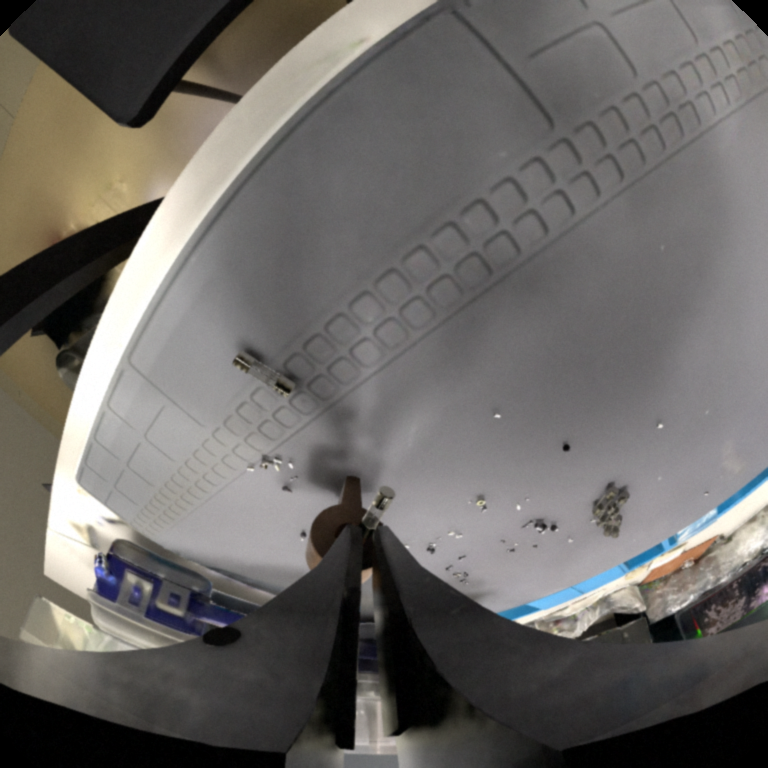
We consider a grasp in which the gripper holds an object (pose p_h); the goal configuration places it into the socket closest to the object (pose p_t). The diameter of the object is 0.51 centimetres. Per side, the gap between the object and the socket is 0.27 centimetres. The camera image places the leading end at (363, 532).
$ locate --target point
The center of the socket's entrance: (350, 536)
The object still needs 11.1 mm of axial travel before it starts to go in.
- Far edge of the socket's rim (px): (355, 524)
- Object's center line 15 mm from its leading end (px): (381, 501)
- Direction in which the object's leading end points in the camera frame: [-0.37, 0.83, 0.41]
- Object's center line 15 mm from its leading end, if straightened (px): (376, 508)
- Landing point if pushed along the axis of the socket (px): (356, 547)
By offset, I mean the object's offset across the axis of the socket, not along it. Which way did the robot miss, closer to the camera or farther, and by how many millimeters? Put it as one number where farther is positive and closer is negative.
-3 mm
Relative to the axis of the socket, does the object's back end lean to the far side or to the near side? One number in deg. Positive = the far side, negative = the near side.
11.7
